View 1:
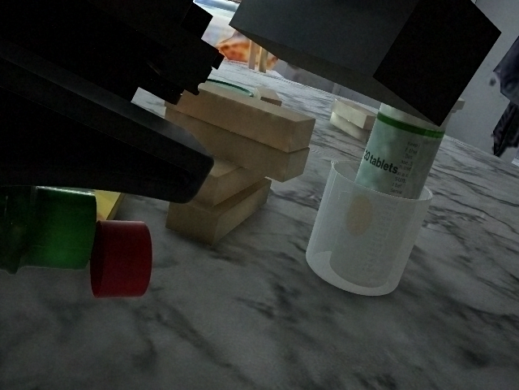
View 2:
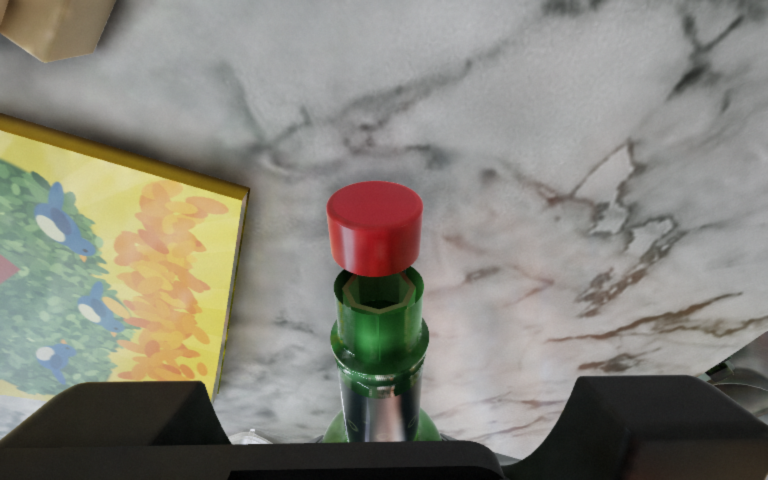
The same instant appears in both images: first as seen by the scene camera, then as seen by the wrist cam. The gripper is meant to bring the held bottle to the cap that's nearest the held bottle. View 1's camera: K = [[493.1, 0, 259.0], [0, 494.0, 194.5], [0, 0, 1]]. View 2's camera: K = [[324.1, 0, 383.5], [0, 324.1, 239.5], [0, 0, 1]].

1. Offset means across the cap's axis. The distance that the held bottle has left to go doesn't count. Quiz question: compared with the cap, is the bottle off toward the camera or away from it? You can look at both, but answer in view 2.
Toward it

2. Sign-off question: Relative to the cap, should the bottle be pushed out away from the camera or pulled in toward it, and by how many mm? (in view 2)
Out away from the camera, 10 mm

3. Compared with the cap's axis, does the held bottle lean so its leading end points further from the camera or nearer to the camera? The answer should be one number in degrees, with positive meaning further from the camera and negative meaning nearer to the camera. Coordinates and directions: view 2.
+6

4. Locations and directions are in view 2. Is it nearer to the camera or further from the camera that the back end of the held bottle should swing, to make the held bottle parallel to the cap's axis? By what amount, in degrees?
6° further

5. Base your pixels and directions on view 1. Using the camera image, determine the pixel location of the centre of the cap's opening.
(96, 259)

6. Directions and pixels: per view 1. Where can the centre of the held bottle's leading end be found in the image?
(86, 231)

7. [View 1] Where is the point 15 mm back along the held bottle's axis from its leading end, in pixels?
(30, 225)

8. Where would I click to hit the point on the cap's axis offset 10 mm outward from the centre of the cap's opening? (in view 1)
(61, 259)

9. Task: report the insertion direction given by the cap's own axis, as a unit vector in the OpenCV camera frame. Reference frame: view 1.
[0.88, 0.05, 0.47]

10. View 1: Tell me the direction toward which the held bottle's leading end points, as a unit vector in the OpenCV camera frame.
[0.86, 0.14, 0.50]

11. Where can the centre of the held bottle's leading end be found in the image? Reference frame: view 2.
(378, 283)

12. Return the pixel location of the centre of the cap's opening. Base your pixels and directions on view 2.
(375, 246)

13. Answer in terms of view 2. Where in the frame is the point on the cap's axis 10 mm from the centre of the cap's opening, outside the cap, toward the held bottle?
(376, 274)

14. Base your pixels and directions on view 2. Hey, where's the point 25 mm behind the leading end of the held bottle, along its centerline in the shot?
(380, 351)

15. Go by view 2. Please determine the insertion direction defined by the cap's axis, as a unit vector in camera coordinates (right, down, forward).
[0.00, -0.80, -0.60]

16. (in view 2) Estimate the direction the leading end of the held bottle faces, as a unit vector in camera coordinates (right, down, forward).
[-0.01, -0.86, -0.52]

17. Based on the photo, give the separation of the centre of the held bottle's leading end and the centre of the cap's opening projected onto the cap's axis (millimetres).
4

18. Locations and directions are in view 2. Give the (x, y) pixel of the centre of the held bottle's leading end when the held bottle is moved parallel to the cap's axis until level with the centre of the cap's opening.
(378, 271)

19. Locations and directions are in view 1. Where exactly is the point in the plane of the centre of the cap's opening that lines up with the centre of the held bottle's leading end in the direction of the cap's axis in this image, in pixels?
(101, 231)

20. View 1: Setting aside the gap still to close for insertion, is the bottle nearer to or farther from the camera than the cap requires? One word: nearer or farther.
nearer

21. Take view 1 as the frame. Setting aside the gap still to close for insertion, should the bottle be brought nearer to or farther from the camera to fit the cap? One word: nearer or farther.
farther
